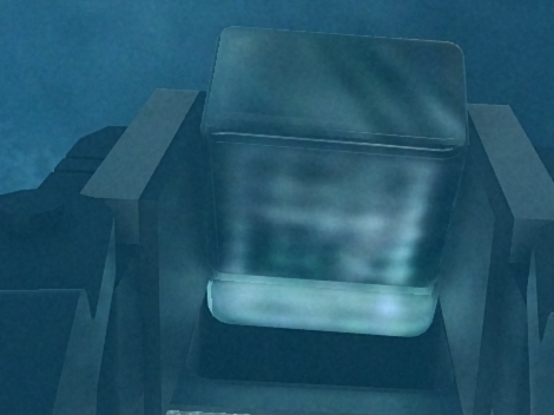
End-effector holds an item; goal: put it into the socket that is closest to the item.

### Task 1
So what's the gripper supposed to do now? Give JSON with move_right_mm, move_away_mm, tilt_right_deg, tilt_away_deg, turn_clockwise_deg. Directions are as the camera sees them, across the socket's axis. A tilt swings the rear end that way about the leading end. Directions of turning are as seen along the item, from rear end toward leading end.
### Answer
{"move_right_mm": 0.3, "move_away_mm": -4.2, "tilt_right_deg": -1, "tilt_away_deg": 29, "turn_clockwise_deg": -2}

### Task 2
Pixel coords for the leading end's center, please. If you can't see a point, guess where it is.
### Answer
(322, 283)

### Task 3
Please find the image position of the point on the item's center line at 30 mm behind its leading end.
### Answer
(335, 121)

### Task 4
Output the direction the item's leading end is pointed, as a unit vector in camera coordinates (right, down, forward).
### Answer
[-0.05, 0.65, 0.76]

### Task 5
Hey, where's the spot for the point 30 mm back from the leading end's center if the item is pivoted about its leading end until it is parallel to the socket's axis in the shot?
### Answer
(337, 56)
